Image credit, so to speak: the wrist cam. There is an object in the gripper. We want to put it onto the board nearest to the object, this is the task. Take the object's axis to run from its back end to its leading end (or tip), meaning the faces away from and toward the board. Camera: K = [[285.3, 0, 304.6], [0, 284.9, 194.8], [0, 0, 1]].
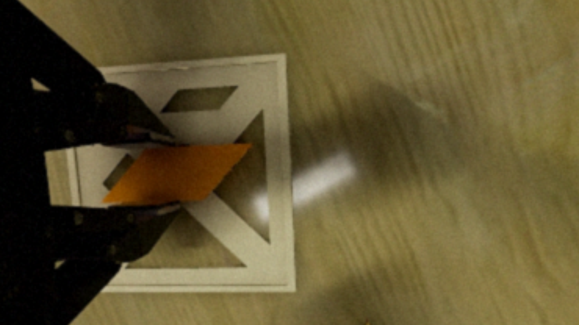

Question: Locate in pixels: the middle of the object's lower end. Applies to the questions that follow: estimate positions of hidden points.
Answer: (176, 173)
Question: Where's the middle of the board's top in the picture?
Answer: (178, 181)
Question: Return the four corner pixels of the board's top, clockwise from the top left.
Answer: (67, 77), (277, 61), (288, 284), (90, 285)
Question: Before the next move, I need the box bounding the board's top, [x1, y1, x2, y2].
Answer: [67, 61, 288, 285]
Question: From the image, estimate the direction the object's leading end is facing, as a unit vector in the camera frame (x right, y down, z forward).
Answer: [0.08, -0.10, 0.99]
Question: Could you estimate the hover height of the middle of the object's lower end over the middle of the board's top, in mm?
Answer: 3.0 mm
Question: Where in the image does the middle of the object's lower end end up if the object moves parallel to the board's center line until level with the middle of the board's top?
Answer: (179, 173)
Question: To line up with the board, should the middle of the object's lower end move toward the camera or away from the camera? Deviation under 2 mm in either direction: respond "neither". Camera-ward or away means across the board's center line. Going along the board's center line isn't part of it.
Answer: neither
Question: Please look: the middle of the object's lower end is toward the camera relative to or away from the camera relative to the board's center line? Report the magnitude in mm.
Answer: Toward, 1.1 mm
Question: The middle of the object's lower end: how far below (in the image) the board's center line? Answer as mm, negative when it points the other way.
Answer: -4.0
